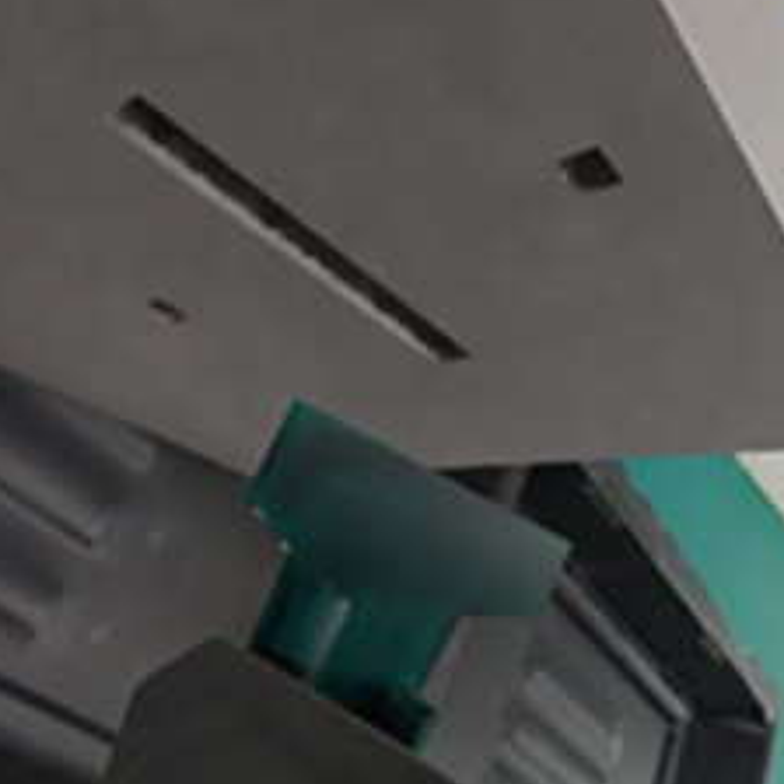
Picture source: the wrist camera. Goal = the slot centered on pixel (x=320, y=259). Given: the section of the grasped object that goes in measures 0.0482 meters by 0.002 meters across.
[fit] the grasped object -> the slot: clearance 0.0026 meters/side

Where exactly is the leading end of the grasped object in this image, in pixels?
(456, 476)

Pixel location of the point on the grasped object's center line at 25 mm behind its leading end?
(366, 660)

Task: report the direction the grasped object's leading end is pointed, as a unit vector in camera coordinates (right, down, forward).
[0.44, -0.90, -0.01]

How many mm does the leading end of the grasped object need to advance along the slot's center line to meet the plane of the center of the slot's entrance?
20.3 mm

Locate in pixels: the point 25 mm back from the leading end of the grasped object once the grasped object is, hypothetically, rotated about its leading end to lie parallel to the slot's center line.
(411, 684)

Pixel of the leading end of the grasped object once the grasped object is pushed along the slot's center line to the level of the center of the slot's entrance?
(487, 329)

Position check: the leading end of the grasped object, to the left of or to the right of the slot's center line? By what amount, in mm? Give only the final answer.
right, 22.1 mm

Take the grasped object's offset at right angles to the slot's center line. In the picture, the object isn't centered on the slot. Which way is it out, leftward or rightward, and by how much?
Rightward, 22.1 mm

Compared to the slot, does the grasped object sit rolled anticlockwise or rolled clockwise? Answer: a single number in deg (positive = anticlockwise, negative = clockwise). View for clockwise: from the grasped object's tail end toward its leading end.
6

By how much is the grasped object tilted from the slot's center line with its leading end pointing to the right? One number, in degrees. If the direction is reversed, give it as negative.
12

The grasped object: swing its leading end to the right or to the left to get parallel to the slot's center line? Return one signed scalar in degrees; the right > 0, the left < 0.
-12

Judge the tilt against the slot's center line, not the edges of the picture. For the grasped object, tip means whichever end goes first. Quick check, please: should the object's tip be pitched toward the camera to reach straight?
No

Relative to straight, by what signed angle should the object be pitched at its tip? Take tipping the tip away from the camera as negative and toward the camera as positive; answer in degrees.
-18°

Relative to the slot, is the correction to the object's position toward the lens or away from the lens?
Toward the lens

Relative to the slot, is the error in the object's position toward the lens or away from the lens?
Away from the lens
